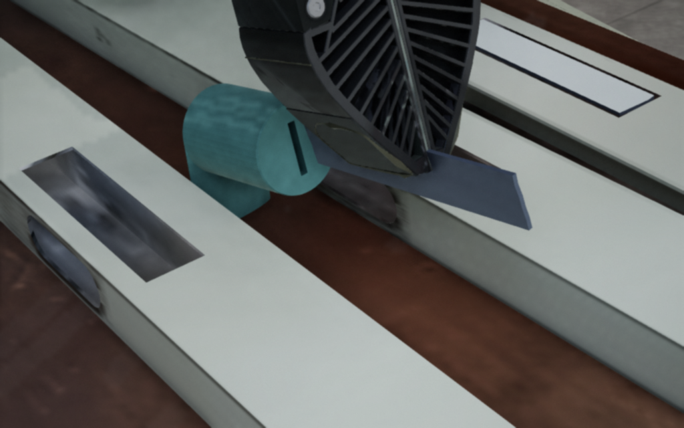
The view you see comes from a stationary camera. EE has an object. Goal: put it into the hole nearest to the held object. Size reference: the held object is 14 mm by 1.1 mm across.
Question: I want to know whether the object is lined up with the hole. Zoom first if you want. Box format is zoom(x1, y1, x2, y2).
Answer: zoom(190, 40, 360, 210)
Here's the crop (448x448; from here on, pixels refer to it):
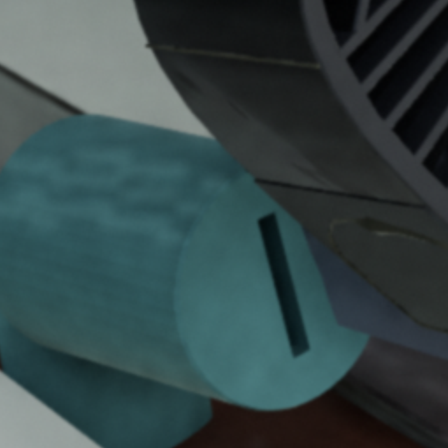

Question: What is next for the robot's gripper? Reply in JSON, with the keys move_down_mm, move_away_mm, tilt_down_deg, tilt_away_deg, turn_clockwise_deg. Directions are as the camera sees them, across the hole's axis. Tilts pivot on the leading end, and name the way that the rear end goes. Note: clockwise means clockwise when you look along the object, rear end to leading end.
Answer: {"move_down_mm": 3.2, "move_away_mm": 7.0, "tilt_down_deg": -2, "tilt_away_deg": -1, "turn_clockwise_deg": 8}
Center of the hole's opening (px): [284, 285]
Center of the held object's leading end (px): [318, 260]
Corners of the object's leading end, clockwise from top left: [290, 200], [299, 194], [346, 319], [337, 325]
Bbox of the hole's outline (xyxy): [257, 211, 310, 358]
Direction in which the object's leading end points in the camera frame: [-0.61, -0.22, 0.76]
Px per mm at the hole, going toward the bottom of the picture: 10.1
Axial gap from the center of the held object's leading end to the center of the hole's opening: 14 mm
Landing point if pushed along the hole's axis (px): [236, 240]
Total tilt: 2 deg
